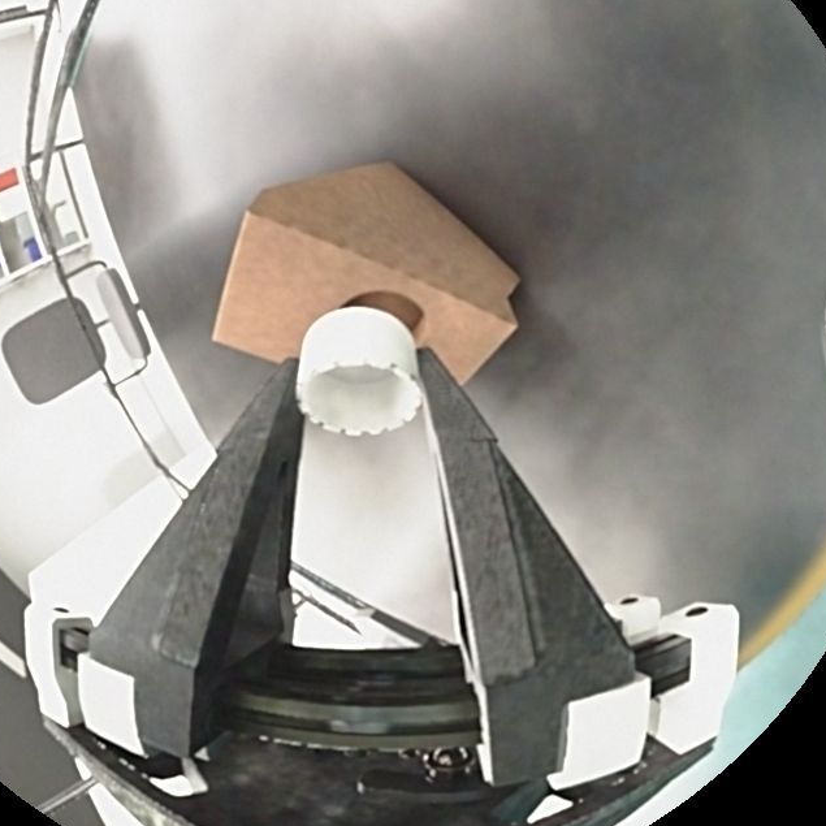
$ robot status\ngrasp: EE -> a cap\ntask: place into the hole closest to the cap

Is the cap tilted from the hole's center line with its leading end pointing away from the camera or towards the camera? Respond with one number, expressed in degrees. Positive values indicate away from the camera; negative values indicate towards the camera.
-3
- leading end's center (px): [359, 347]

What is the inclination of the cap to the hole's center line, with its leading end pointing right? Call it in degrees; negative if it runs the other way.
-2
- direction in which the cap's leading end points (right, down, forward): [0.02, -0.73, 0.69]
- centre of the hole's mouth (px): [380, 329]
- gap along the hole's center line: 19.4 mm

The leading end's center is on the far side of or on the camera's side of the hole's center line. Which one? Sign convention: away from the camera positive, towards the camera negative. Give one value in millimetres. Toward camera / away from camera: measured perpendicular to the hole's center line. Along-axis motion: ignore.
-10.0

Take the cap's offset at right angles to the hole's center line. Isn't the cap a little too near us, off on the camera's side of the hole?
Yes
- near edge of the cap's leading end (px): [360, 306]
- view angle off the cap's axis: 46°
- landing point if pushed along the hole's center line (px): [362, 304]
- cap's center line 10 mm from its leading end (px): [359, 375]
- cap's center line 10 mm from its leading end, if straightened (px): [358, 374]
